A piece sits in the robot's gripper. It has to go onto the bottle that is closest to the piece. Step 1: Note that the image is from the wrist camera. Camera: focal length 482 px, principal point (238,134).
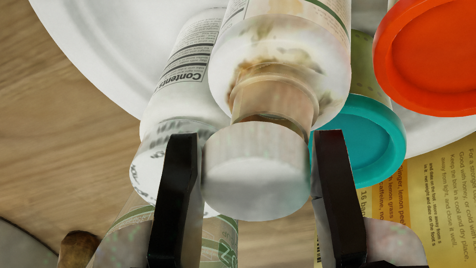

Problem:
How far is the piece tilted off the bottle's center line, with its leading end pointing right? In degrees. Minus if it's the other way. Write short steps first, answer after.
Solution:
Leading end at (255,156)
10 mm back along its center line: (255,188)
If it were straight, that would be at (249,188)
The difference has a component of 6.0 px right
At about 4.16 px/mm, that's 6.0 / 4.16 = 1.4 mm
Its rear end leans asin(1.4 / 10) = 8° that way, so its leading end points left
=> -8

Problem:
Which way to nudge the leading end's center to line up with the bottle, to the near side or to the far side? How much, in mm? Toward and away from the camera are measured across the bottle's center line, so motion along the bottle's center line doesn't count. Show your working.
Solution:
Leading end at (255,156), bottle at (268,139)
Gap along the axis ≈ 7.8 mm
Pushed straight on, it lands at (259,133)
Its miss has a component of 3.9 px to the near side
Scale that way ≈ 2.47 px/mm
Offset = 3.9 / 2.47 = 1.6 mm
=> Far side, 1.6 mm

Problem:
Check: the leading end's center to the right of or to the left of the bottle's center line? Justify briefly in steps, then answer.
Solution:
Leading end at (255,156), bottle at (268,139)
Gap along the axis ≈ 7.8 mm
Pushed straight on, it lands at (259,133)
Its miss has a component of 9.1 px left
Scale that way ≈ 3.77 px/mm
Offset = 9.1 / 3.77 = 2.4 mm
=> Left

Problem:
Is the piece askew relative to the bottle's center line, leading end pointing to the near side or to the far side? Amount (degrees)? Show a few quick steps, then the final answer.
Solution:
If it were straight, the piece would be seen about 51° from end-on
It's seen about 51° from end-on
Its rear end leans 51 - 51 = 0°
=> 0°
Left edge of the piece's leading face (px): (201,152)
